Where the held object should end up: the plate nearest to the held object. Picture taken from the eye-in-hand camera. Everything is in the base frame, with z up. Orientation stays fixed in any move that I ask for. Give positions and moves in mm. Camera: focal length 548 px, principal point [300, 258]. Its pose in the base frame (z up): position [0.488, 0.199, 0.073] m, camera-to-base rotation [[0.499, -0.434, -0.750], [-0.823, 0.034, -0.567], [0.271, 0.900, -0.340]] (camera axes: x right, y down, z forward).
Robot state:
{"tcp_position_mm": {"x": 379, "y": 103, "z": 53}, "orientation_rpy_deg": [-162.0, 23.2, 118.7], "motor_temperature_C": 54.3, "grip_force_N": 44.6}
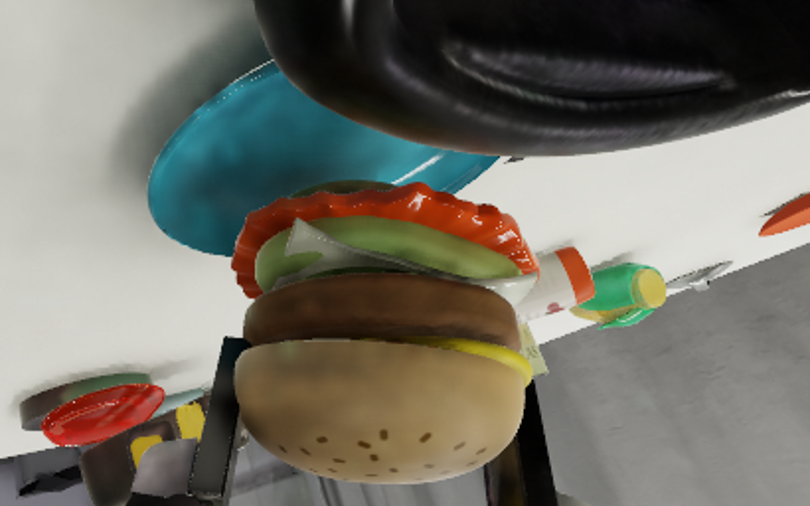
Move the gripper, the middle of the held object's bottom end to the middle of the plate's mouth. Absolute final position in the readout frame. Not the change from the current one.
{"x": 389, "y": 112, "z": 45}

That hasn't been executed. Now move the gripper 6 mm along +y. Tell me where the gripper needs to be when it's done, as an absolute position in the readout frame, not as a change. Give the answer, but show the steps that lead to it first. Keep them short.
Now at {"x": 379, "y": 103, "z": 53}
Move by {"x": 0, "y": 6, "z": 0}
x: 379 + 0 = 379
y: 103 + 6 = 109
z: 53 + 0 = 53
So: {"x": 379, "y": 109, "z": 53}
